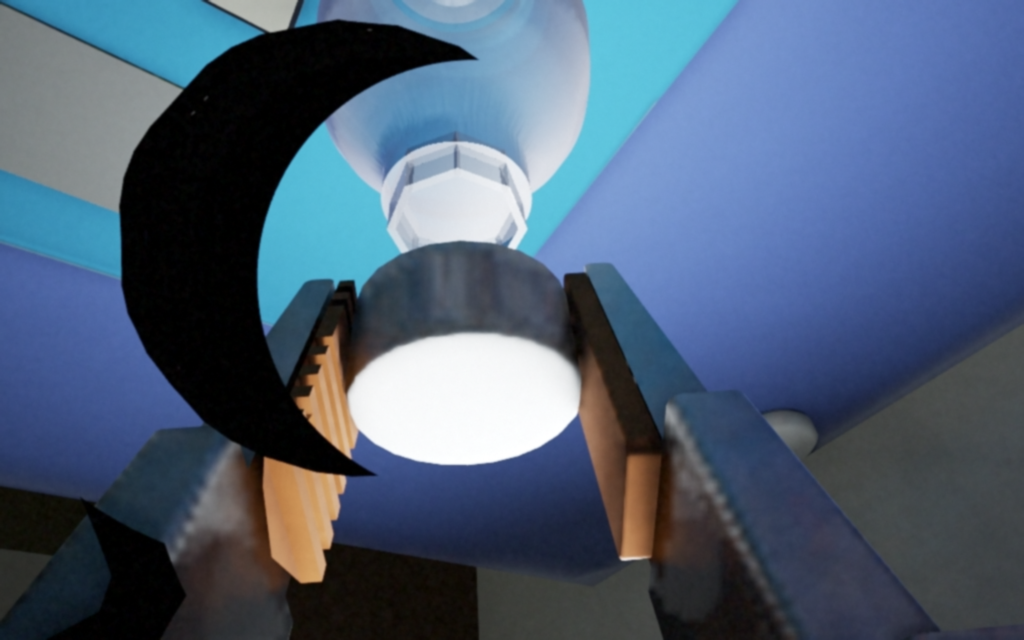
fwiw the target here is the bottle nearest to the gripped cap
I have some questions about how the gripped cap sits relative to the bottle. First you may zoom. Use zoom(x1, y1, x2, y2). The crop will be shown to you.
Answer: zoom(320, 80, 750, 510)
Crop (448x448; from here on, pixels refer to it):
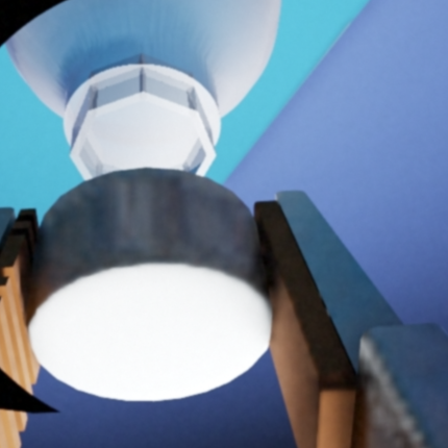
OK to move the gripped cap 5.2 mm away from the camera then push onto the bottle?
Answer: Not yet. Tilt the gripped cap's back end 2.8° towards the camera, pivoting on its leading end. Then make that move, and slide it straight on.
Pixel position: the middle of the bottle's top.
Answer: (143, 155)
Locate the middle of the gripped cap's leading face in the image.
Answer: (149, 244)
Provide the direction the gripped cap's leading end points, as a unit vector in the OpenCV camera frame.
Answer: [-0.08, -0.75, 0.65]
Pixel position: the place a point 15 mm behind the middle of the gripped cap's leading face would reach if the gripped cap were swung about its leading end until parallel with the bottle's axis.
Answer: (151, 333)
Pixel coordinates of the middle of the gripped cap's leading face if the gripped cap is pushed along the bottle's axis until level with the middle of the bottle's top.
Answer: (145, 130)
